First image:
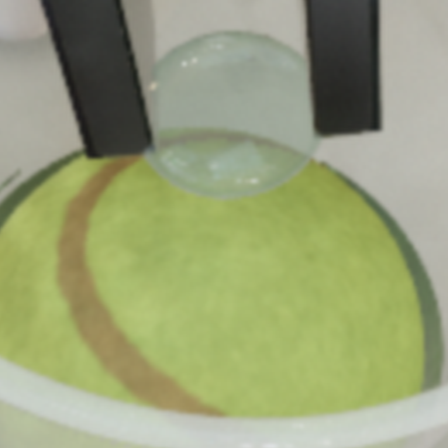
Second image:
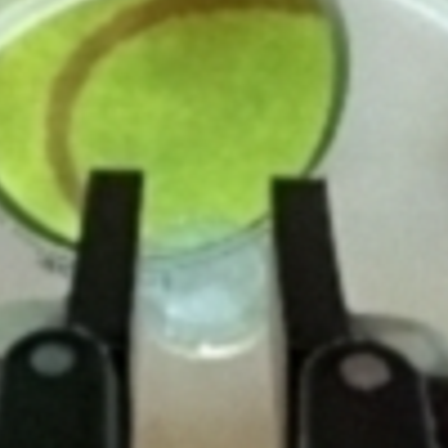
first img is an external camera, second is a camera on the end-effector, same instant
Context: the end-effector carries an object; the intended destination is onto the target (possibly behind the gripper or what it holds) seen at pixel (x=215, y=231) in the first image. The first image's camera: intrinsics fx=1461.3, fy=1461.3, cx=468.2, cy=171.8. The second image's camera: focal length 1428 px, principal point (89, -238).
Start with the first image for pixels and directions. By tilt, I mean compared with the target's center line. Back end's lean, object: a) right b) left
b

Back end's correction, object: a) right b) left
a

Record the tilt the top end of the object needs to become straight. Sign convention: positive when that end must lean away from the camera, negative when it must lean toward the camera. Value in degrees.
3°

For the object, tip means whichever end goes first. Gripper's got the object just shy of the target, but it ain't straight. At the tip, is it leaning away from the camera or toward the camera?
Away

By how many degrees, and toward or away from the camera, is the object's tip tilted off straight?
3 degrees, away from the camera.

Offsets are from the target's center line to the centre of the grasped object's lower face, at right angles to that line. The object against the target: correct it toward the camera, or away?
away

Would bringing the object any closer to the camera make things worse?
Yes

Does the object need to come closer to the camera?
No.
